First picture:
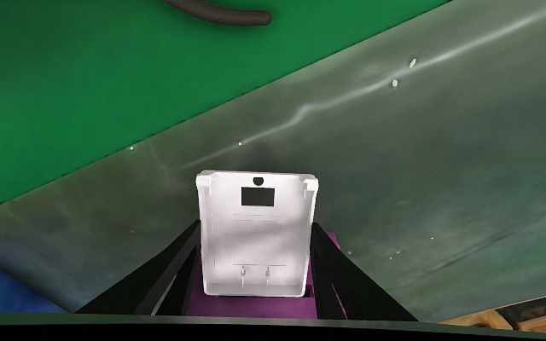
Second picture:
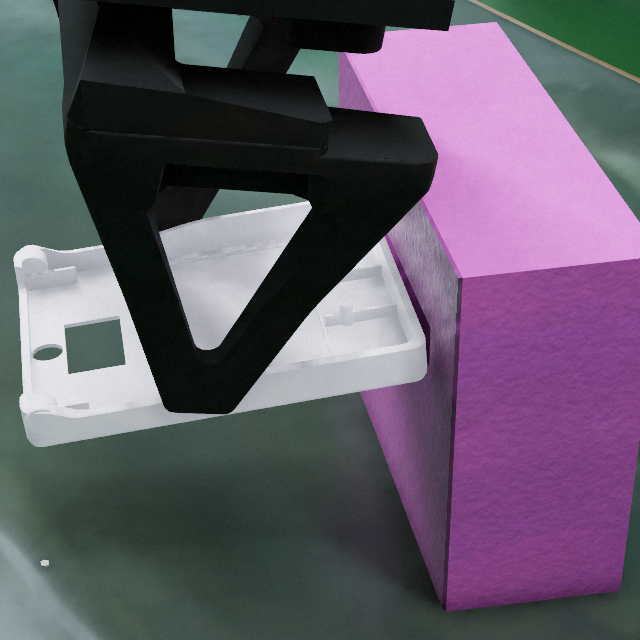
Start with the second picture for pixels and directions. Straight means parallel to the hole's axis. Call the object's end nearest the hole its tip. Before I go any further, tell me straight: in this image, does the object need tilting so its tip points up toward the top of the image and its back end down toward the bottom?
No
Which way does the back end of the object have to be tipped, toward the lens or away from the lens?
Toward the lens
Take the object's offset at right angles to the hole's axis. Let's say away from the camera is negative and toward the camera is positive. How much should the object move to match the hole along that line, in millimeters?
-6.2 mm
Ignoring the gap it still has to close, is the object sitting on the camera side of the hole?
Yes
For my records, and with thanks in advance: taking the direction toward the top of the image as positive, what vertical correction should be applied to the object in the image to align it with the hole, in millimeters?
+3.0 mm
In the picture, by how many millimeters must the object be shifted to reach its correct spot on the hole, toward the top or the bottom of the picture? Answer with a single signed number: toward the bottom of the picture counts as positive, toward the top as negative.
-3.0 mm
